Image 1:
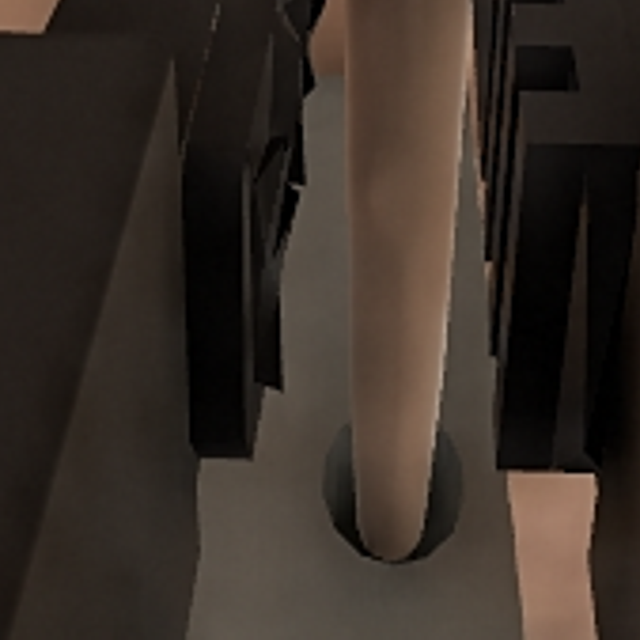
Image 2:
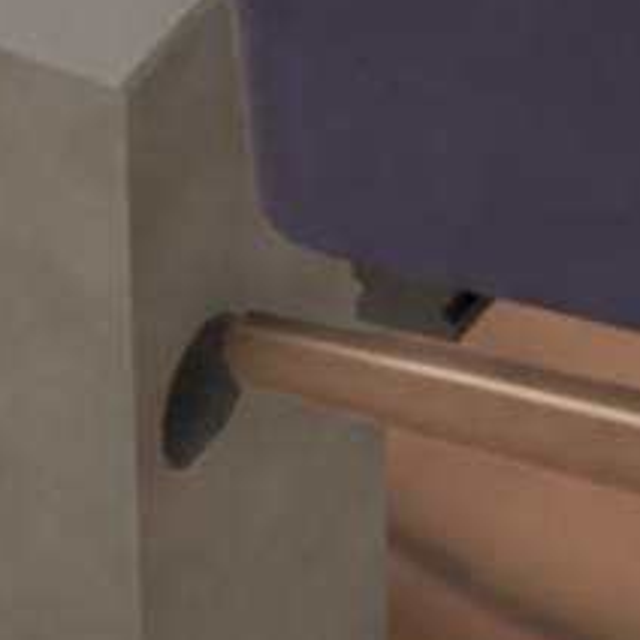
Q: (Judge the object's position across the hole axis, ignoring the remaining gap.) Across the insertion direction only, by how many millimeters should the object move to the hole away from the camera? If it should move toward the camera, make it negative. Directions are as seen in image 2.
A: +4 mm
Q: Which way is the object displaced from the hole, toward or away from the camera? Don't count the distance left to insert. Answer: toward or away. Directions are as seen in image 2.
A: toward
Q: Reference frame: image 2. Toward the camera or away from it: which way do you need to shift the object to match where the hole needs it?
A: Away
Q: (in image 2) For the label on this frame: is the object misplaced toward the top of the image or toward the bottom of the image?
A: Top
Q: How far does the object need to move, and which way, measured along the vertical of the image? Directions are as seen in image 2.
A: 4 mm toward the bottom
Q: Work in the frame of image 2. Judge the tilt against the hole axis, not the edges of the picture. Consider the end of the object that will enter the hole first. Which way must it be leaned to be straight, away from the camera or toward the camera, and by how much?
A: Toward the camera, 4°
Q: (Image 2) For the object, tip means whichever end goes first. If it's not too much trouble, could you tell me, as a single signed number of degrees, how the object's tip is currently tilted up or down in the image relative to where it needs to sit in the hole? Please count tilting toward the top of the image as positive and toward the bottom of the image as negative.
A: -6°
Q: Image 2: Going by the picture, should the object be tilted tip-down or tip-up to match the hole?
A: tip-up
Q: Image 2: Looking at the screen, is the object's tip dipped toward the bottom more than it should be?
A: Yes
